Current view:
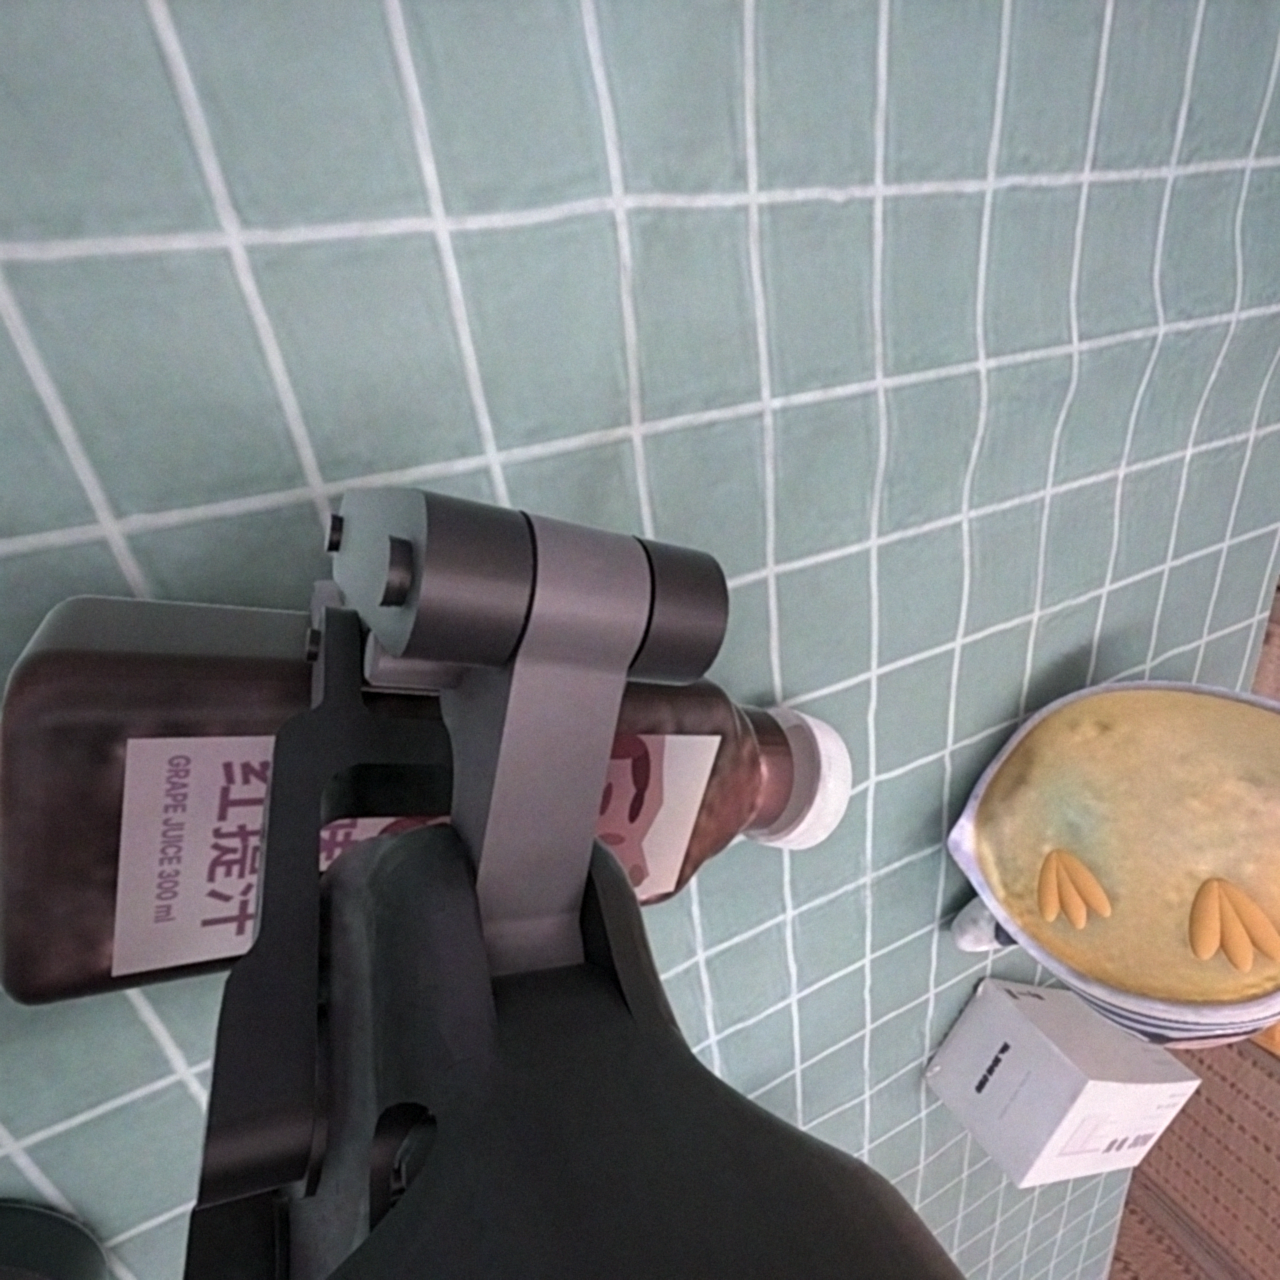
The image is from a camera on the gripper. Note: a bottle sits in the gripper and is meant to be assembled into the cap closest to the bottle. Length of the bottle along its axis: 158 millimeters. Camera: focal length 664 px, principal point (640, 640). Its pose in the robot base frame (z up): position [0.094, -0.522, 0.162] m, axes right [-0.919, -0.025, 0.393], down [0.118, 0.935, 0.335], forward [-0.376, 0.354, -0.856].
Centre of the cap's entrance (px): (768, 773)
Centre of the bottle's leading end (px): (748, 767)
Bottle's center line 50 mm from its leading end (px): (602, 772)
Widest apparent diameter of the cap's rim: 124 px
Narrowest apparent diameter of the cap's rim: 87 px
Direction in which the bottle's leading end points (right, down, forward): [0.83, 0.08, 0.56]
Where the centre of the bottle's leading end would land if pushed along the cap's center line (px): (769, 773)
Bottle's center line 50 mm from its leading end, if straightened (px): (605, 726)
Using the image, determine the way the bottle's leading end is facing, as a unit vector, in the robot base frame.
[-0.96, 0.25, -0.12]
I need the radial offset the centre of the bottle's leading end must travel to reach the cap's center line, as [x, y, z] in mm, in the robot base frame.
[0.1, 0.1, -0.2]
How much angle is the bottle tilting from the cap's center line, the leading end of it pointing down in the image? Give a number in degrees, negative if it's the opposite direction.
-13
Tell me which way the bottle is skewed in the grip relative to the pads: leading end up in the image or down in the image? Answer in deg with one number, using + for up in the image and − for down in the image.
0
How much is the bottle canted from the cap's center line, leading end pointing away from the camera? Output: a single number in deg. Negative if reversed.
3
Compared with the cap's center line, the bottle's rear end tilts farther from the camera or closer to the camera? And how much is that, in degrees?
Closer, 3°
